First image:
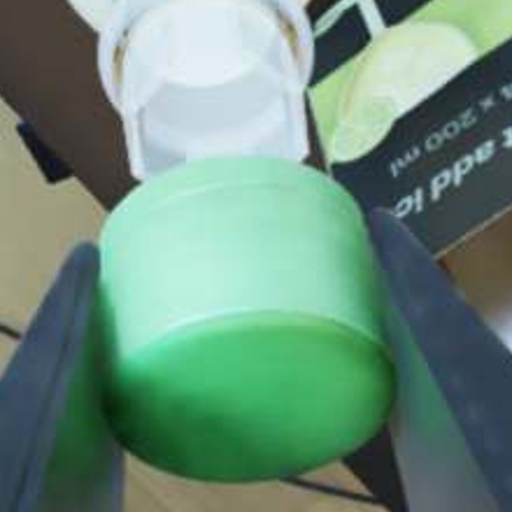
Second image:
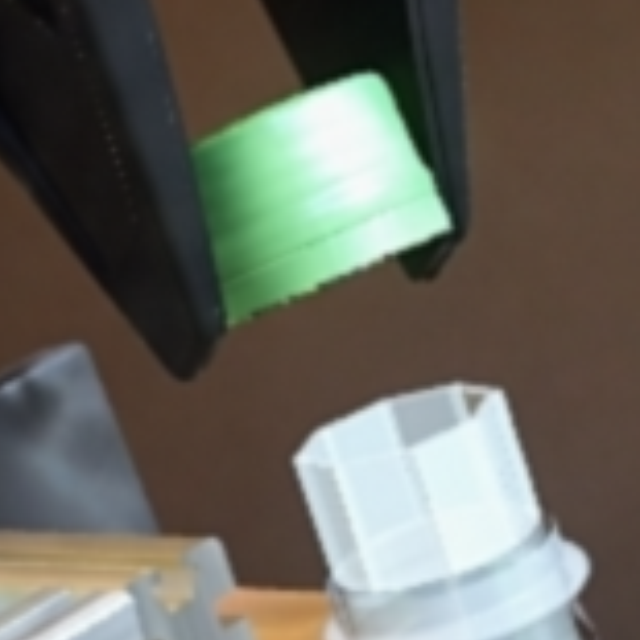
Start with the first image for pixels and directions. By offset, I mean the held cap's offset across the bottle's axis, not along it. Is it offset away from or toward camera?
Away
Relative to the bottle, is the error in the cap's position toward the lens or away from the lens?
Away from the lens
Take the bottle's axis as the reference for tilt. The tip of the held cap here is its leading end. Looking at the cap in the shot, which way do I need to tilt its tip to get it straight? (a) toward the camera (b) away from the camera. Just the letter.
b
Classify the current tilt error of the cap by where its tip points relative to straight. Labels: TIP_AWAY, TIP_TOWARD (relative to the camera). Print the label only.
TIP_TOWARD
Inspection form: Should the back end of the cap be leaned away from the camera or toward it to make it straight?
The back end should be leaned 14° toward the camera.
